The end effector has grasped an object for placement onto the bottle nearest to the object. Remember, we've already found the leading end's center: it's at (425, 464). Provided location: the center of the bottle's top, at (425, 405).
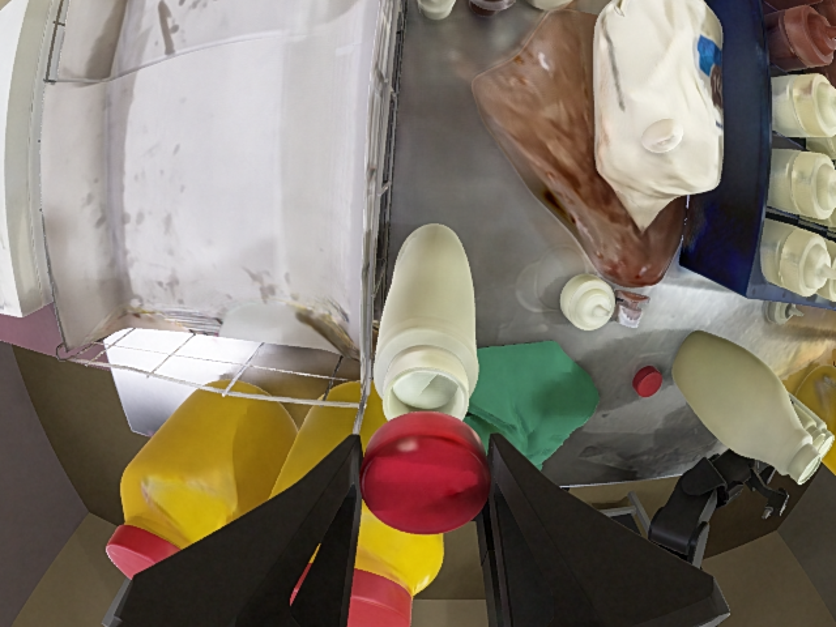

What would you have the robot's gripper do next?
Swing the object's back end 10° away from the camera, pivoting on its leading end. Move the object 2 mm towards the camera. Then slide it straight on.
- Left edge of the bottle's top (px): (381, 404)
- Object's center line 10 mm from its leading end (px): (425, 483)
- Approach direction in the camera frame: [0.02, -0.36, 0.93]
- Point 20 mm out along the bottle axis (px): (425, 439)
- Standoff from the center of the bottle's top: 30 mm
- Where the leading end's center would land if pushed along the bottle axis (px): (425, 410)
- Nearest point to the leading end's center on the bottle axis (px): (425, 459)
